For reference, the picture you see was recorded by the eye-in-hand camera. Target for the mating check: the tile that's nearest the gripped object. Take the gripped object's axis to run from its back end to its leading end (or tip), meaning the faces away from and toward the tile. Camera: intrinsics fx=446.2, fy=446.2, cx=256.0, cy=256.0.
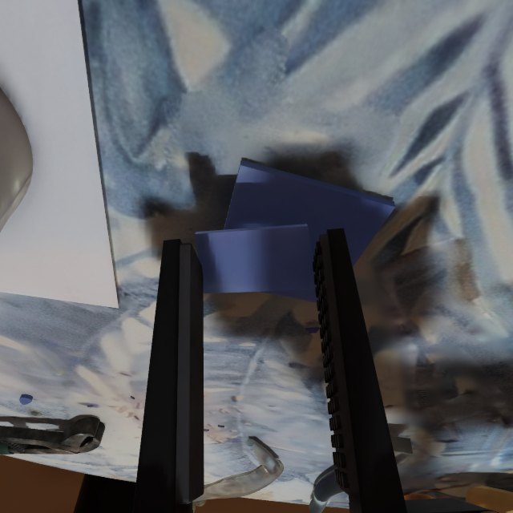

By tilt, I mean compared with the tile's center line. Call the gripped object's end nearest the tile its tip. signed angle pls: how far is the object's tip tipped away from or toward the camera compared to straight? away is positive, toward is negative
+31°
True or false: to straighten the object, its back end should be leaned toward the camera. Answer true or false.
false
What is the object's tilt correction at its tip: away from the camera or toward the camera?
The tip needs 31° toward the camera.
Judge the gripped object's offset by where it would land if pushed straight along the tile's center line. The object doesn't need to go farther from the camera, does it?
Yes, it does.
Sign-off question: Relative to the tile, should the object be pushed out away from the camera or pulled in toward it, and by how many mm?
Out away from the camera, 20 mm
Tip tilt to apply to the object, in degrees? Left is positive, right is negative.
-3°
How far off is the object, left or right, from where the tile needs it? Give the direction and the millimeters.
12 mm left
